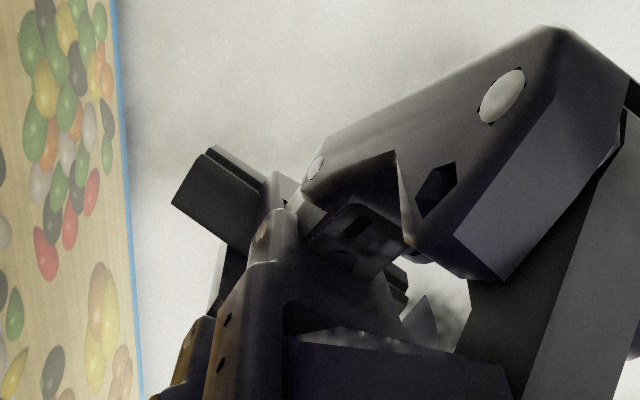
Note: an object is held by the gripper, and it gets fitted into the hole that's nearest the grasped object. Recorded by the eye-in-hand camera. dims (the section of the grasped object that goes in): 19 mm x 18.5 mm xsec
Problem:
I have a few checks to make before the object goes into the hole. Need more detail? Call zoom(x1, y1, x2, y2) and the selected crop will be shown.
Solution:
zoom(150, 30, 520, 400)
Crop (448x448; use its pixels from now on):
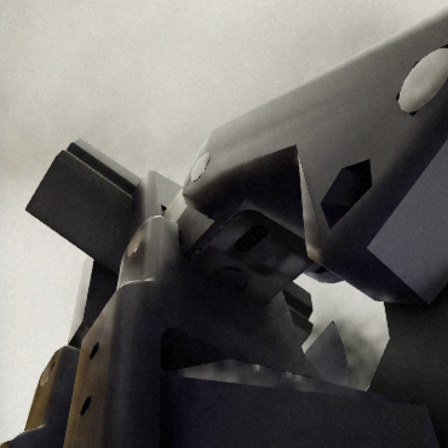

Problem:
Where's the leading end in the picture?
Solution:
[291, 339]

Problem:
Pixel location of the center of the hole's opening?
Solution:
[312, 379]

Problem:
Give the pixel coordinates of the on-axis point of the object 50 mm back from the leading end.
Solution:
[114, 220]

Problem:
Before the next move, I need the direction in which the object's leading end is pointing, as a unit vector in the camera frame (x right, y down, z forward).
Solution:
[0.82, 0.56, 0.07]

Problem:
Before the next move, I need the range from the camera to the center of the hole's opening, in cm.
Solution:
14.3 cm

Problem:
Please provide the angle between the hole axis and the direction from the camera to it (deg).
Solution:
62°

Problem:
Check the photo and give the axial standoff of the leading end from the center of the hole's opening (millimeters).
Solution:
4 mm

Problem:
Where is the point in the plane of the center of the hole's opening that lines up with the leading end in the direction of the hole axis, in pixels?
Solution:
[305, 347]

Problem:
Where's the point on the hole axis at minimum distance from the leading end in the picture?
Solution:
[298, 371]

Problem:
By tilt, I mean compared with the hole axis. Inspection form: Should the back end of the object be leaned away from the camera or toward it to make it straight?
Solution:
The back end should be leaned 7° toward the camera.

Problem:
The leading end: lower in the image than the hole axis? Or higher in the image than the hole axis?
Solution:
higher

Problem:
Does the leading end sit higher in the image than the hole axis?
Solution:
yes

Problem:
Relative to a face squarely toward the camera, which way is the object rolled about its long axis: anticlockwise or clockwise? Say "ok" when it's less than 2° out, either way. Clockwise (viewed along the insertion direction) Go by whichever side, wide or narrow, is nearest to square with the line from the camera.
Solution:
clockwise

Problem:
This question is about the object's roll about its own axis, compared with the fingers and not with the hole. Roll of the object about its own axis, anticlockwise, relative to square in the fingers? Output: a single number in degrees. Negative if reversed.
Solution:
-2

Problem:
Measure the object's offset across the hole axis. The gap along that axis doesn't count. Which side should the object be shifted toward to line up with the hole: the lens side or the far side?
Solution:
the lens side

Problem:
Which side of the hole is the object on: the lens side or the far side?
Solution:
the far side

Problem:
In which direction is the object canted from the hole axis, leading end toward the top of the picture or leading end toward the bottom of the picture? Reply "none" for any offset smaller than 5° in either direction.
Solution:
none

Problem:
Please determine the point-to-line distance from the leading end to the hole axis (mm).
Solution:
12 mm
